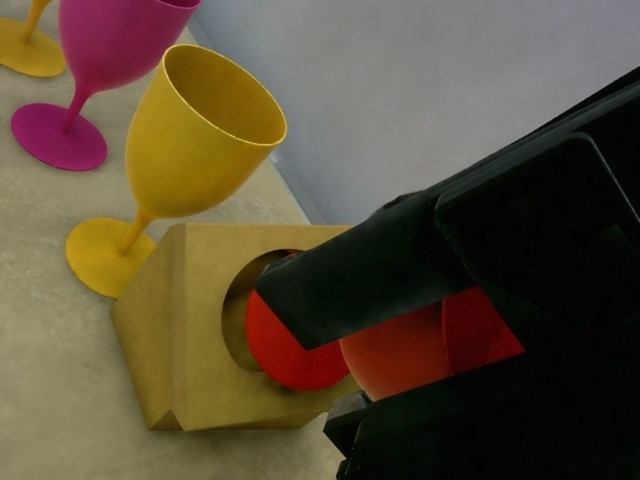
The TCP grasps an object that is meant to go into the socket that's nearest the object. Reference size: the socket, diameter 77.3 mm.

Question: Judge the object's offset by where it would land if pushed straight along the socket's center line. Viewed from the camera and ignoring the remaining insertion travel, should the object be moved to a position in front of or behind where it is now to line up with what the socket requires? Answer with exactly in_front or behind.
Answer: in_front

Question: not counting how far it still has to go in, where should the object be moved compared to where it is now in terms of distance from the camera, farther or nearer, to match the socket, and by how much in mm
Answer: nearer, 7.9 mm

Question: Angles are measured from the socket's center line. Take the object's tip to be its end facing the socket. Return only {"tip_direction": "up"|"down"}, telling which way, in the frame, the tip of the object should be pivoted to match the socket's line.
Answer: {"tip_direction": "up"}

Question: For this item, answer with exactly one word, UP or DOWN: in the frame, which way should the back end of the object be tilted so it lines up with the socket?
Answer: DOWN

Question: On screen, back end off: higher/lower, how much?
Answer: Higher, 6°
